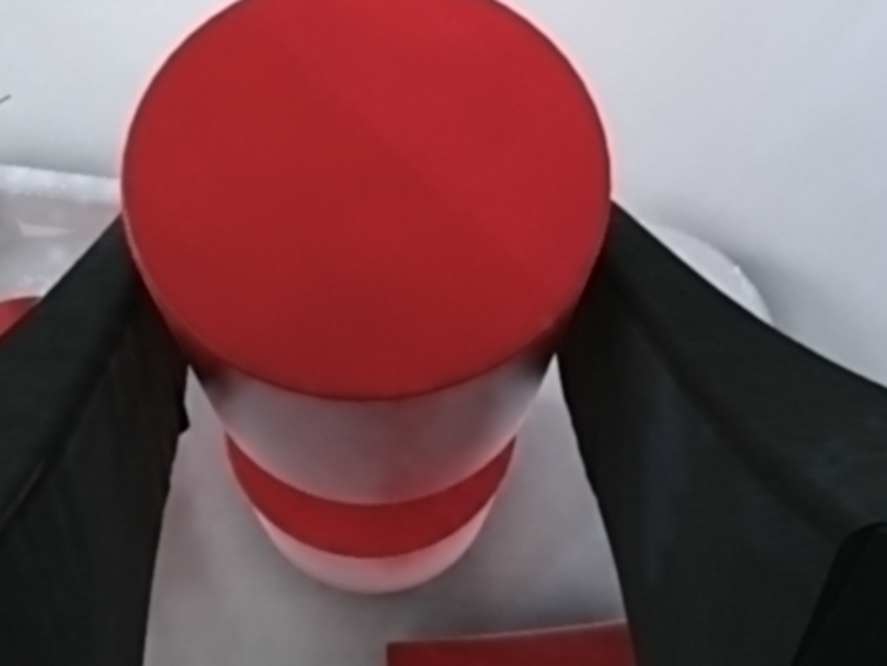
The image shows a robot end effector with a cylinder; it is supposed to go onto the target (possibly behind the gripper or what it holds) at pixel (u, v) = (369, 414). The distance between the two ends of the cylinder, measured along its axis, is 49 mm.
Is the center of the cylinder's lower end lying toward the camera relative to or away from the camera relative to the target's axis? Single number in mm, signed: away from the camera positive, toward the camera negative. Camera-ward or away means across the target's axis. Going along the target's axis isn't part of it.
2.6

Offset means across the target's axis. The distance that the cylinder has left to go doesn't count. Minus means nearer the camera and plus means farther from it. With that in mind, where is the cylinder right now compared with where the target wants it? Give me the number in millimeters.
+2.6 mm

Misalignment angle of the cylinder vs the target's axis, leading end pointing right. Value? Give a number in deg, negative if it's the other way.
0

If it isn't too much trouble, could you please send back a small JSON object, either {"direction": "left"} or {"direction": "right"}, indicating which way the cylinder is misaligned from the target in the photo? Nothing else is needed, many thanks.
{"direction": "right"}

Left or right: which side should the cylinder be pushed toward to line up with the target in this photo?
left

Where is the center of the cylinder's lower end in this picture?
(372, 337)

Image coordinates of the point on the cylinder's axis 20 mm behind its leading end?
(369, 279)

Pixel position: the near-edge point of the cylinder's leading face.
(378, 505)

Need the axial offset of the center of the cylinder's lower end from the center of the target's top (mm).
28.3 mm

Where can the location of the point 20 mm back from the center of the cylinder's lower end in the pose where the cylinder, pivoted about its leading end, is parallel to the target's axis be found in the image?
(370, 277)

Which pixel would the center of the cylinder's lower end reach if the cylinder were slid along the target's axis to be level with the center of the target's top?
(373, 398)

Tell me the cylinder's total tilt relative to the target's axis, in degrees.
1°
